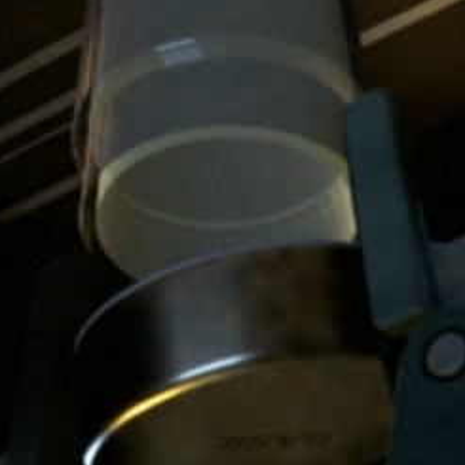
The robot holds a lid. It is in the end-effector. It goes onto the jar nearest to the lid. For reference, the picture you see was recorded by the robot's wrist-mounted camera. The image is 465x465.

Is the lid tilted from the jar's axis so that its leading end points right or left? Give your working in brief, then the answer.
Leading end at (248, 328)
10 mm back along its center line: (264, 407)
If it were straight, that would be at (251, 403)
The difference has a component of 12.5 px right
At about 8.24 px/mm, that's 12.5 / 8.24 = 1.5 mm
Its back end leans asin(1.5 / 10) = 9° that way, so its leading end points left
Final answer: Left
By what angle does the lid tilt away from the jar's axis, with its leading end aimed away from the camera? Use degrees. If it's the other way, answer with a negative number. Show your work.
Leading end at (248, 328)
10 mm back along its center line: (264, 407)
If it were straight, that would be at (251, 403)
The difference has a component of 6.1 px away from the camera
At about 4.31 px/mm, that's 6.1 / 4.31 = 1.4 mm
Its back end leans asin(1.4 / 10) = 8° that way, so its leading end points toward the camera
Final answer: -8
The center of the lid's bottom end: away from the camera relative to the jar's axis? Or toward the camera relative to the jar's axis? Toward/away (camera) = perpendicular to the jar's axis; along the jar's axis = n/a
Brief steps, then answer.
Leading end at (248, 328), jar at (224, 154)
Gap along the axis ≈ 24.6 mm
Pushed straight on, it lands at (241, 175)
Its miss has a component of 21.2 px away from the camera
Scale that way ≈ 4.53 px/mm
Offset = 21.2 / 4.53 = 4.7 mm
Final answer: Away
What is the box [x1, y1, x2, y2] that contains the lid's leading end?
[72, 237, 417, 402]
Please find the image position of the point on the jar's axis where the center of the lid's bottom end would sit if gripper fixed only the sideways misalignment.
(229, 307)
